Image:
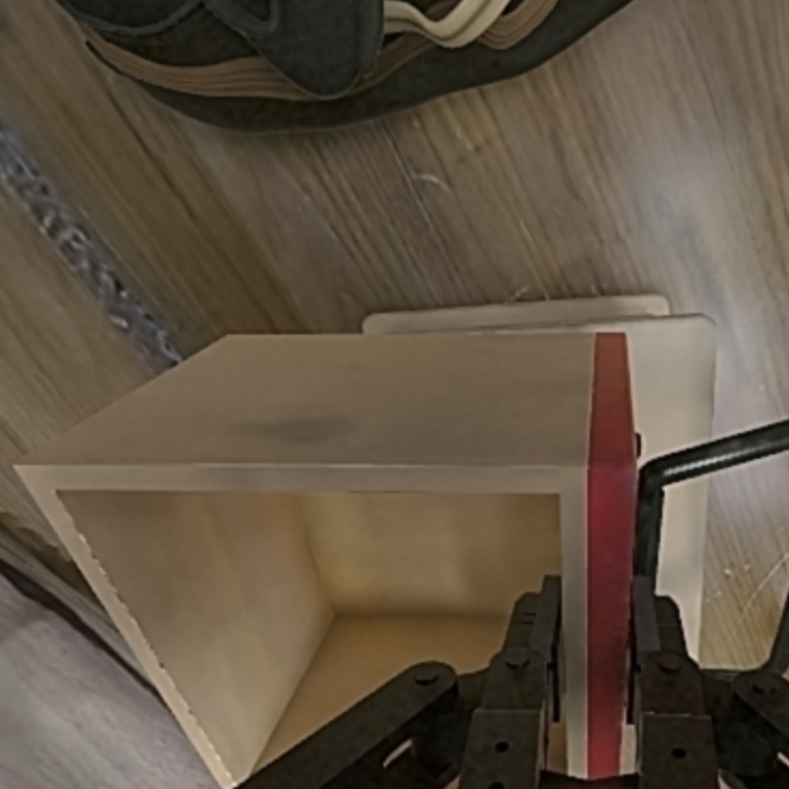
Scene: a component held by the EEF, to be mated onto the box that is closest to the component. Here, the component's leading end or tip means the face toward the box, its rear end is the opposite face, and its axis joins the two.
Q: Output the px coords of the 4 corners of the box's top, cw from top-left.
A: (278, 346), (720, 314), (698, 672), (378, 694)

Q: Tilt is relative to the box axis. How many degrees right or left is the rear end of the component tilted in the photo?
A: 2° left.

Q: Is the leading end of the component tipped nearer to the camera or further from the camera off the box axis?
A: nearer

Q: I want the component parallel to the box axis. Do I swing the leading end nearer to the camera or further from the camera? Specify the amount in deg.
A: 9° further

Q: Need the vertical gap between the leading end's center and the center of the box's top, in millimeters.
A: 18

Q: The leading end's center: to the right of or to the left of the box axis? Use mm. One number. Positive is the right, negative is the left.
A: -29

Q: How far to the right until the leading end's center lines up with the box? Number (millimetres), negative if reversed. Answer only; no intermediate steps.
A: 29

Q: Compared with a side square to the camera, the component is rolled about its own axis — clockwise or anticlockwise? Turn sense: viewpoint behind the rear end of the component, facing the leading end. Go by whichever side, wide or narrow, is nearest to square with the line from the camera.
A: anticlockwise

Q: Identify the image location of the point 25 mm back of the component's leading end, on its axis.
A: (435, 540)

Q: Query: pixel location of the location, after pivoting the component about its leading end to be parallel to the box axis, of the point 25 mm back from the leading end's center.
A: (440, 530)

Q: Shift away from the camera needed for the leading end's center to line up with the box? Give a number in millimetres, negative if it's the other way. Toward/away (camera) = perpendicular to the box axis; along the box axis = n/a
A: 13

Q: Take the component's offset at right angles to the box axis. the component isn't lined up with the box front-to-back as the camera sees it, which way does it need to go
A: back, away from the camera

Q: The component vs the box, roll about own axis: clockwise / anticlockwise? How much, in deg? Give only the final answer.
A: 3° clockwise

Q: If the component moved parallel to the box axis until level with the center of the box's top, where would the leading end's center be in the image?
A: (456, 486)

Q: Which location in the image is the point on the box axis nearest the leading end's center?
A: (520, 554)

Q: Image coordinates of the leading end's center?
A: (450, 502)
